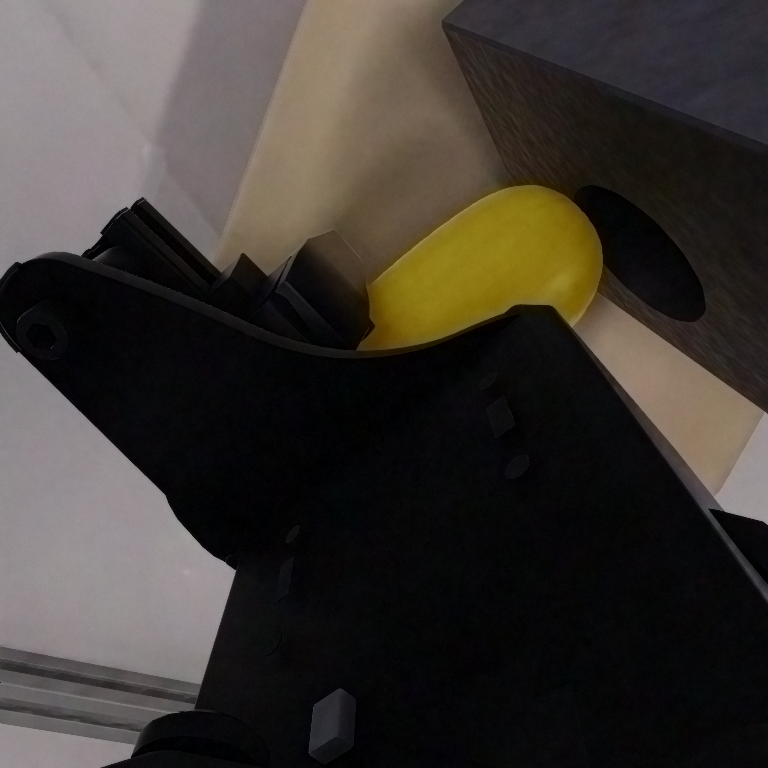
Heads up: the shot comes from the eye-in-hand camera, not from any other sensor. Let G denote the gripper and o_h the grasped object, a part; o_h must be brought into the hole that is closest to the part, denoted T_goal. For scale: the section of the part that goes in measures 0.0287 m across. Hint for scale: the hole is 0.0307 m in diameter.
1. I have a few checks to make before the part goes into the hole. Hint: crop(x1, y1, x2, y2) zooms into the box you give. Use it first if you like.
crop(378, 0, 768, 390)
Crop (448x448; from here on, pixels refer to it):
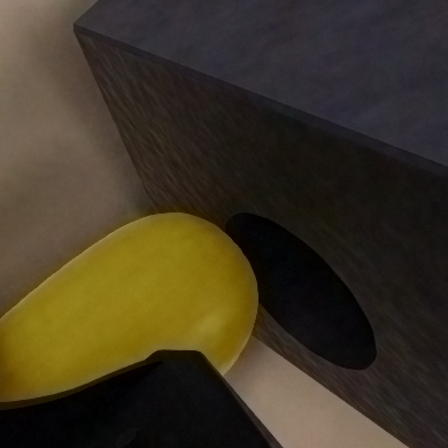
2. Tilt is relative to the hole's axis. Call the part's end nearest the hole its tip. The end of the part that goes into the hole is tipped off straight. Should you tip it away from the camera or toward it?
away
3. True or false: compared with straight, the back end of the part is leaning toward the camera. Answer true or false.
false
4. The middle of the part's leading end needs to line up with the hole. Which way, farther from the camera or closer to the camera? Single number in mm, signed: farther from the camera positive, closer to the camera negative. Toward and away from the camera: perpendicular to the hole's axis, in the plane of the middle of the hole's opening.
-4
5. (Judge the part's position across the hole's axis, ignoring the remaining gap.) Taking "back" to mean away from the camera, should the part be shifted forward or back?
forward
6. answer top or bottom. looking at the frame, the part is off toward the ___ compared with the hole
top
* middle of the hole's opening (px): (295, 293)
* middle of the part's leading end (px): (231, 245)
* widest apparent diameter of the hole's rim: 204 px
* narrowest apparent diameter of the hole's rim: 76 px
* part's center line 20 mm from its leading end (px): (135, 331)
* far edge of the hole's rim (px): (266, 311)
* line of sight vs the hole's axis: 69.9°
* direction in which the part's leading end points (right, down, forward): [0.74, -0.66, -0.12]
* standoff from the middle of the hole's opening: 1 mm
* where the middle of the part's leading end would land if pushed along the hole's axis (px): (236, 241)
